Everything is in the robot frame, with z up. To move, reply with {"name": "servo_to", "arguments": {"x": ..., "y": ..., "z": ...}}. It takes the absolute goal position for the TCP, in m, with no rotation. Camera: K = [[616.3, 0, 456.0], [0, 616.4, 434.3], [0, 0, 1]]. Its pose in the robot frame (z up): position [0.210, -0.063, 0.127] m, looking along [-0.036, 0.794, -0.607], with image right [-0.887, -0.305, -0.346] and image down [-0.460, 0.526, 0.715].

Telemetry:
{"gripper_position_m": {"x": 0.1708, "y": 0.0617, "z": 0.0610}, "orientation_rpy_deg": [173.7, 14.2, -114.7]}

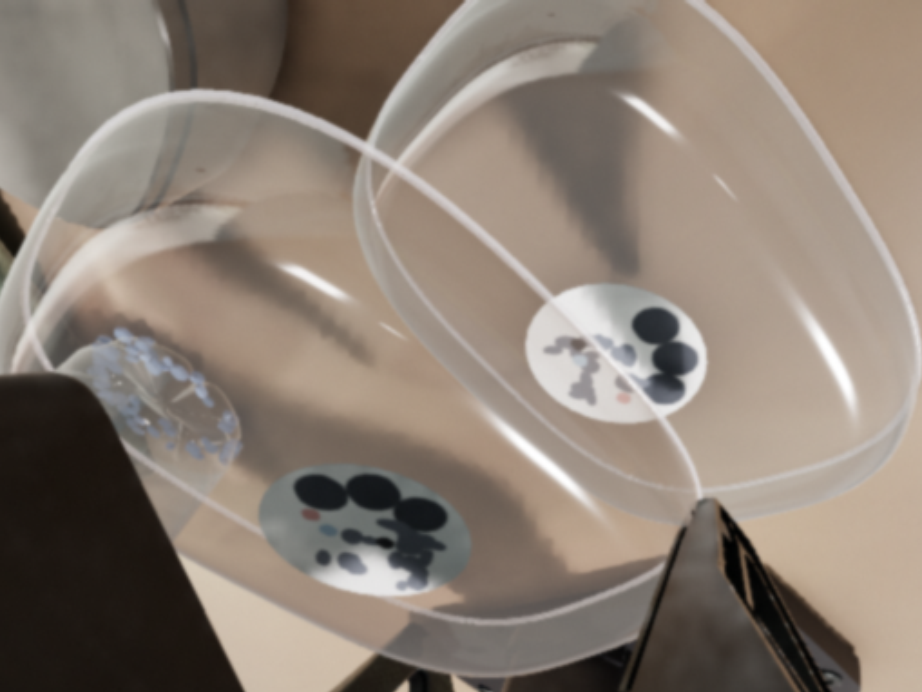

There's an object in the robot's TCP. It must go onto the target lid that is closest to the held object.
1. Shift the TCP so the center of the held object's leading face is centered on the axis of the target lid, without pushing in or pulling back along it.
{"name": "servo_to", "arguments": {"x": 0.1374, "y": 0.0432, "z": 0.0610}}
